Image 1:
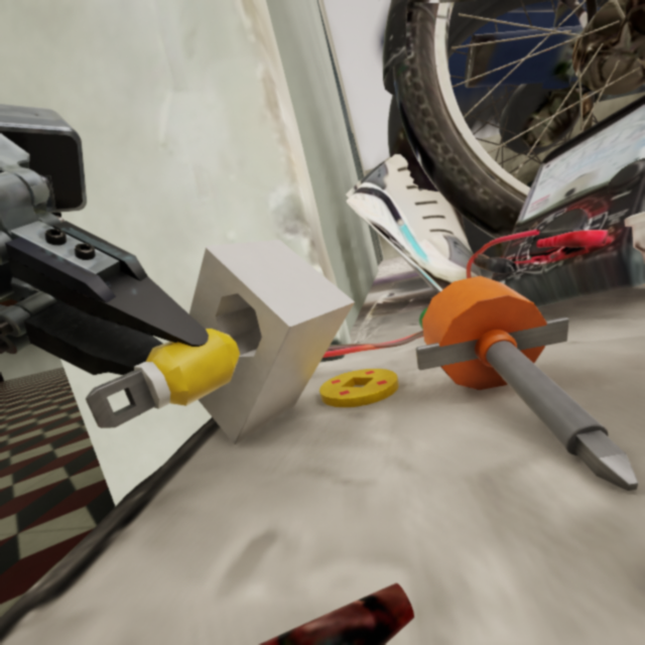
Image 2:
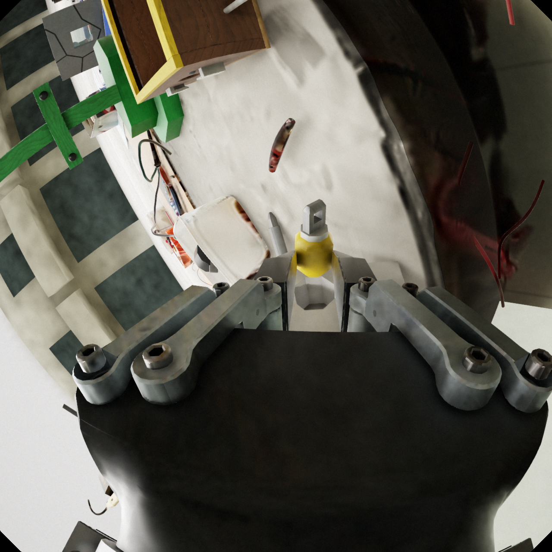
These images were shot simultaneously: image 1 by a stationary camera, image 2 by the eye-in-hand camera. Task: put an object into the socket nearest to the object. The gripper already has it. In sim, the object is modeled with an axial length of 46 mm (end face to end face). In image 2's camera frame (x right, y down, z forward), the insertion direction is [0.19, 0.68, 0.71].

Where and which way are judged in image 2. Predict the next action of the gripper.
Swing the object's back end 7 degrees to the left, pivoting on its leading end. Move the object 8 mm nearer to the camera. Then slide it straight in.
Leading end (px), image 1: (230,347)
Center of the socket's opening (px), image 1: (237,326)
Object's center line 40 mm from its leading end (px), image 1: (117,401)
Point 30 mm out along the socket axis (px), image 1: (166,349)
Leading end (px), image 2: (313,271)
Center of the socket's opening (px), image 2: (313,292)
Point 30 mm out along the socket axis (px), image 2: (308,255)
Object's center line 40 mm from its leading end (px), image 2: (314,213)
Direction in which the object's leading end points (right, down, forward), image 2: [0.08, 0.69, 0.72]
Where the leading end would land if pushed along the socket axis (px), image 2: (314,282)
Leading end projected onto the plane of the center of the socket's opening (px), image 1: (249,340)
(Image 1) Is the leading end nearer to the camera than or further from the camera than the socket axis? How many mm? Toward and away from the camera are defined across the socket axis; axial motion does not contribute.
Nearer, 4 mm
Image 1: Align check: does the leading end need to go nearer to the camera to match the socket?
No
